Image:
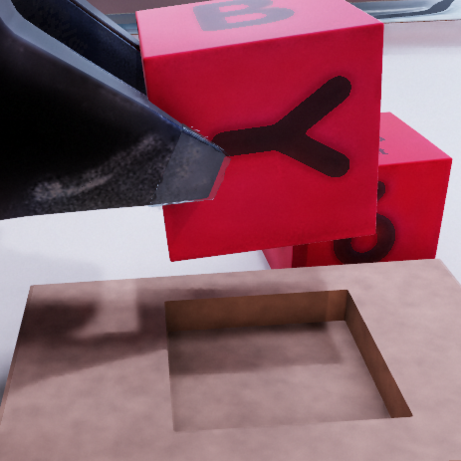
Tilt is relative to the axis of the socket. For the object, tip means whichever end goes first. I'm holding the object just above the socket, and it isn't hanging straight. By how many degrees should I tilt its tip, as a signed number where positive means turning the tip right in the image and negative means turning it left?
-3°
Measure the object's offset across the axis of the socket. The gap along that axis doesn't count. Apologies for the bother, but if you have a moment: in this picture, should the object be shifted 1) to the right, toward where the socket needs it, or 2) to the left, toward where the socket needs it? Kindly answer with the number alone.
1
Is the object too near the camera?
No
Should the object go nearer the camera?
Yes
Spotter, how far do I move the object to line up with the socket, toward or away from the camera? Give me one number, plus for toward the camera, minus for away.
+24.2 mm
